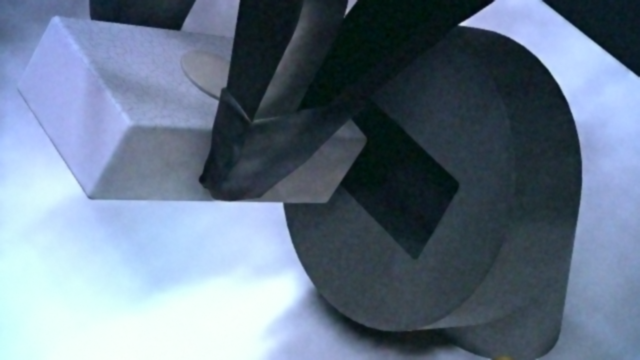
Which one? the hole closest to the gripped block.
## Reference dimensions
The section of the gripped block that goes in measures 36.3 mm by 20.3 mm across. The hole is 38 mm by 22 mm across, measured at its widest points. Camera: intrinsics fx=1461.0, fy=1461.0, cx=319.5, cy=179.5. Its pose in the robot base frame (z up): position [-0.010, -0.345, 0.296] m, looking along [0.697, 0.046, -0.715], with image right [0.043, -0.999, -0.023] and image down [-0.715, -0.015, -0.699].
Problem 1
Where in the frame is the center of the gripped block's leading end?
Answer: (308, 122)
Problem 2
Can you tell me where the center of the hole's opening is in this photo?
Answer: (388, 174)
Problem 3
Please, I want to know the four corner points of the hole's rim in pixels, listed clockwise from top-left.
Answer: (361, 90), (460, 184), (415, 262), (321, 165)
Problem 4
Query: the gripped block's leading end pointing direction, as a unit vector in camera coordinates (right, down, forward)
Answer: [0.70, 0.02, 0.71]
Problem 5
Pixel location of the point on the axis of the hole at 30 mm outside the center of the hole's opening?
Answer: (296, 171)
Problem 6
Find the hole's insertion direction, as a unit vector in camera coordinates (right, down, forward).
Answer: [0.70, 0.02, 0.71]
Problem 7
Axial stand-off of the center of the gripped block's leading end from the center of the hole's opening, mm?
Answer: 7.1 mm
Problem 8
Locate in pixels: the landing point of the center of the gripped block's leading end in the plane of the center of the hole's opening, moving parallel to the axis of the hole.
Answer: (329, 124)
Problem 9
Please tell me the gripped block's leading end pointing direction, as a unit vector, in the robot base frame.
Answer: [0.51, -0.67, -0.54]
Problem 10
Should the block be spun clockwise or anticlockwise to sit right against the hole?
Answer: anticlockwise
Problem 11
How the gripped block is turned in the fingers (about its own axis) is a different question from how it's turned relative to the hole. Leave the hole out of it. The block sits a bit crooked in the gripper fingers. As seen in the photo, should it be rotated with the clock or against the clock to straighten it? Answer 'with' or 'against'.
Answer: against
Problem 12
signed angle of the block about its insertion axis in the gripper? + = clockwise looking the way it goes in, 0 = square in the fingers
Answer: +5.7°
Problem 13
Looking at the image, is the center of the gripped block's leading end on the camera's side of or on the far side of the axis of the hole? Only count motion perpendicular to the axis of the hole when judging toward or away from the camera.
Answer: Far side
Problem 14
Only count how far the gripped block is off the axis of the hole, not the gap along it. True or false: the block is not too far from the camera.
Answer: False
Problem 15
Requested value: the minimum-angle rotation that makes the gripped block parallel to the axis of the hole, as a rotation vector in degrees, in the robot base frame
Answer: [0, 0, 0]
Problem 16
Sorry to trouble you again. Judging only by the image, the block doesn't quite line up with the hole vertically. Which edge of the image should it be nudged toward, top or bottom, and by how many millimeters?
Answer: Bottom, 11.3 mm
